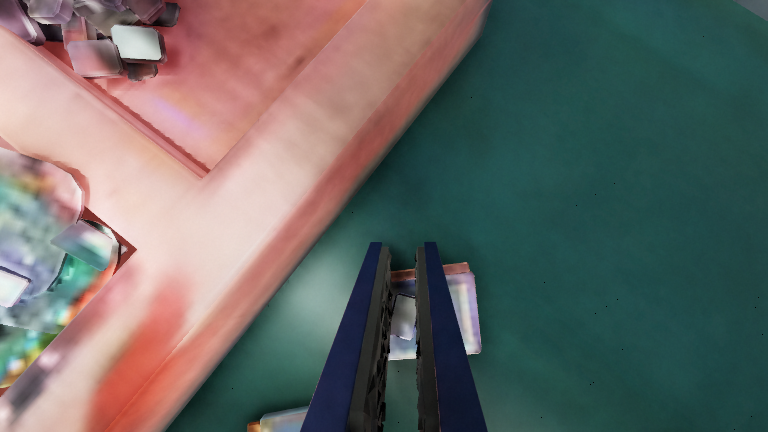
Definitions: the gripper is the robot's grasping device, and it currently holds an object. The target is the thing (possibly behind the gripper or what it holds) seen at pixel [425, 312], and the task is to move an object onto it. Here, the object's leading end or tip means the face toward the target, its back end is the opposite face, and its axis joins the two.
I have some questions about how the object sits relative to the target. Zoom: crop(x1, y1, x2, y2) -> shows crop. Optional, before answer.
crop(250, 120, 560, 430)
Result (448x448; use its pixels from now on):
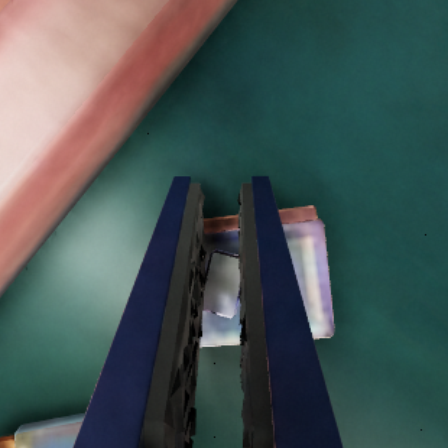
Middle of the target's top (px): (253, 277)
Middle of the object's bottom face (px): (223, 281)
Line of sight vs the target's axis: 13°
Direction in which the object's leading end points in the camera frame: [0.10, 0.17, 0.98]
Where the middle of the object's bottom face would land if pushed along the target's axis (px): (221, 279)
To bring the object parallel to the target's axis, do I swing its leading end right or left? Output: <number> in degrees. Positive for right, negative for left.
-8
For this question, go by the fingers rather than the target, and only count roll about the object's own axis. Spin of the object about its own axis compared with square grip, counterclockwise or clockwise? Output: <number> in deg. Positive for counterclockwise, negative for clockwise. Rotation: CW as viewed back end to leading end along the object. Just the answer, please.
-14
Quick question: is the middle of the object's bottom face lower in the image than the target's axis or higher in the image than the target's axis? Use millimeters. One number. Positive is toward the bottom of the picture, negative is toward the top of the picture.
0.4
